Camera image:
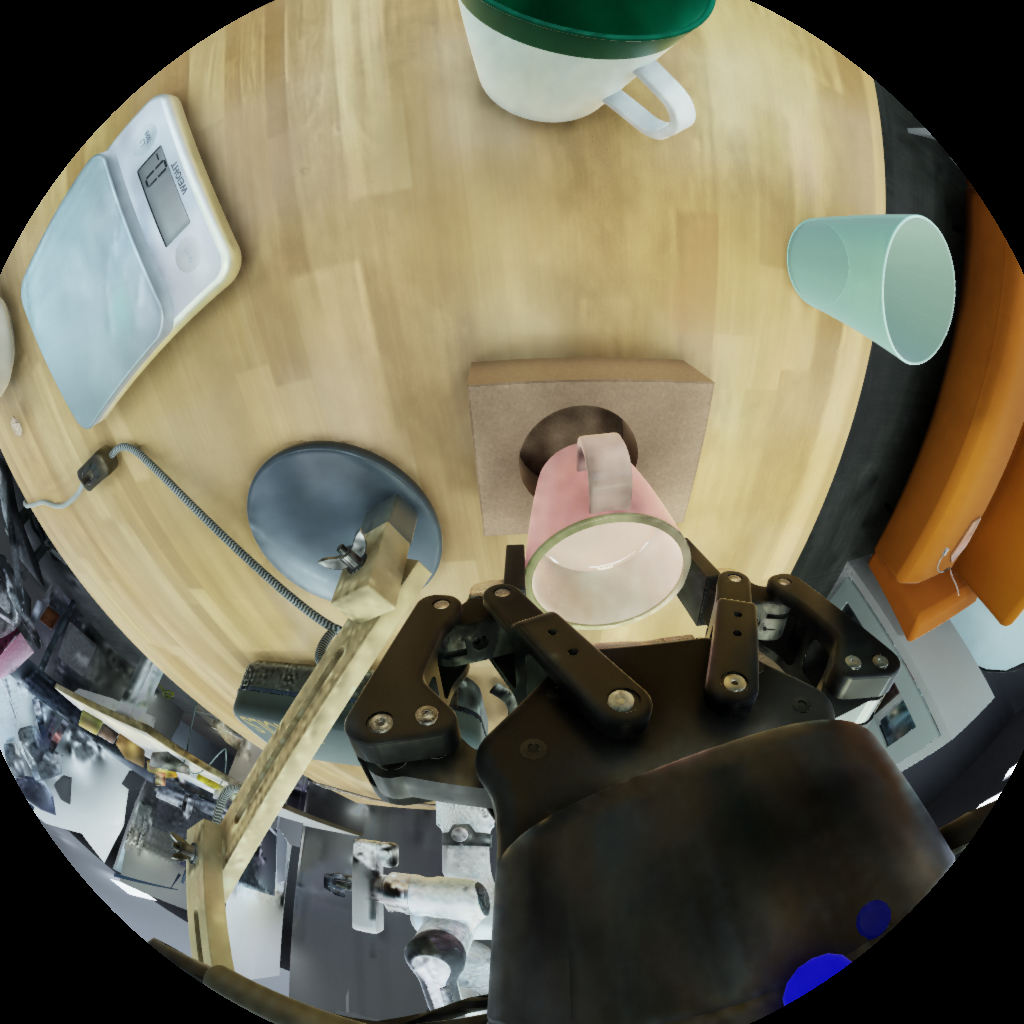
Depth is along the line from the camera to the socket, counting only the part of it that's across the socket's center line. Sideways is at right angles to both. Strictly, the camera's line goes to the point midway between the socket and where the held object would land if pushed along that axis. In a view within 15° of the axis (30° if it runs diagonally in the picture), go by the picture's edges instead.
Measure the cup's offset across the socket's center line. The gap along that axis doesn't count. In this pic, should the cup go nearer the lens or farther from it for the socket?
Nearer
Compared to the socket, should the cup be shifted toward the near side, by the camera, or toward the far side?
Toward the near side, 12.1 mm.
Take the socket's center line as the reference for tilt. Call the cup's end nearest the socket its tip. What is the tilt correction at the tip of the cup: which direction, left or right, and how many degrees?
Left, 2.9°
